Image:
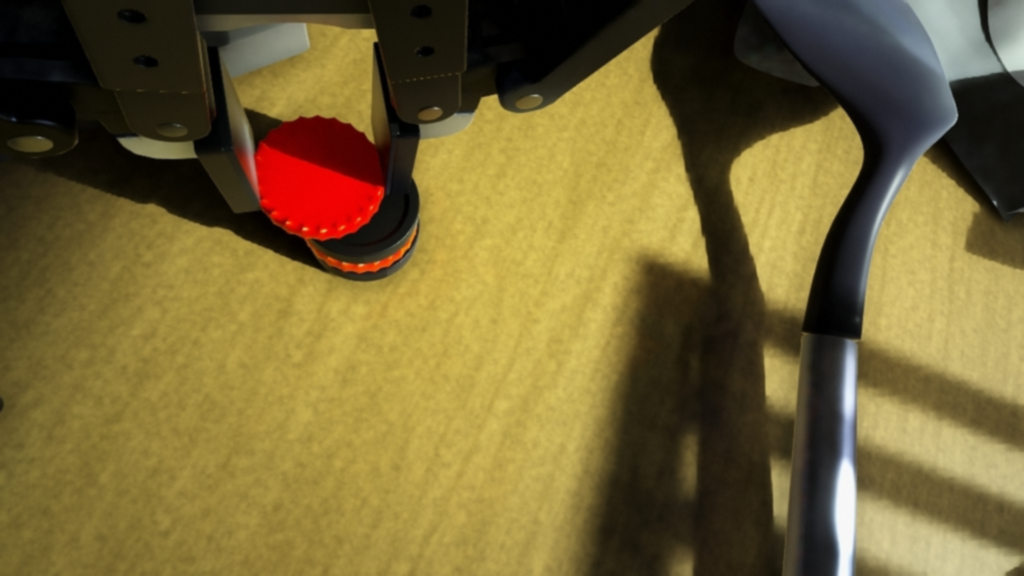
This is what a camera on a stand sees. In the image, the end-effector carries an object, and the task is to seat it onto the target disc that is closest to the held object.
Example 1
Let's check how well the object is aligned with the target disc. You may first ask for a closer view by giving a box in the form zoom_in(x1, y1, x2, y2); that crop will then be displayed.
zoom_in(70, 20, 460, 410)
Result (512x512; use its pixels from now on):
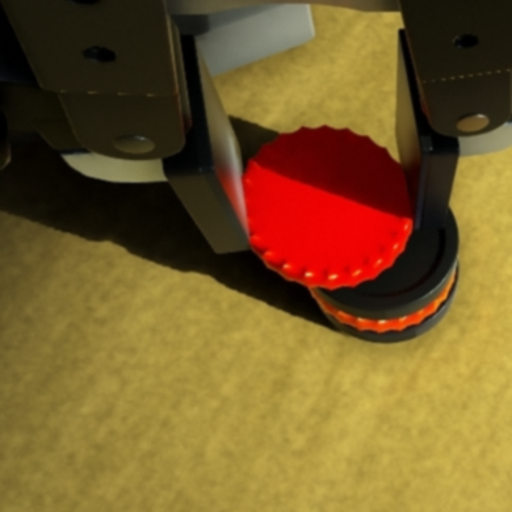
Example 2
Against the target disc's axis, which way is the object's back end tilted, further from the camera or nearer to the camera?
Nearer
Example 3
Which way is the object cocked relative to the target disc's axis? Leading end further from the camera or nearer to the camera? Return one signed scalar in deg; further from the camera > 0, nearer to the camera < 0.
+2.6
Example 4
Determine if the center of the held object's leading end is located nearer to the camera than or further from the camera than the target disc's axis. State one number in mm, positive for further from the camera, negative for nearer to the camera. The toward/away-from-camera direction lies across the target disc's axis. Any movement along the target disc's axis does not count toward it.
+4.7
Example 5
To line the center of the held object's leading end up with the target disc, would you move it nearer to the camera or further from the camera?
Nearer
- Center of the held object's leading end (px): (329, 213)
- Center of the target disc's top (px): (378, 235)
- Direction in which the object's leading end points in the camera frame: [-0.24, 0.25, 0.94]
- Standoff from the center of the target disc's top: 2.6 mm
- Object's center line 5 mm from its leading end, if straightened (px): (326, 201)
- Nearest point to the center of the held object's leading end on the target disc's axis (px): (378, 229)
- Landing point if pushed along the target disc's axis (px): (331, 219)
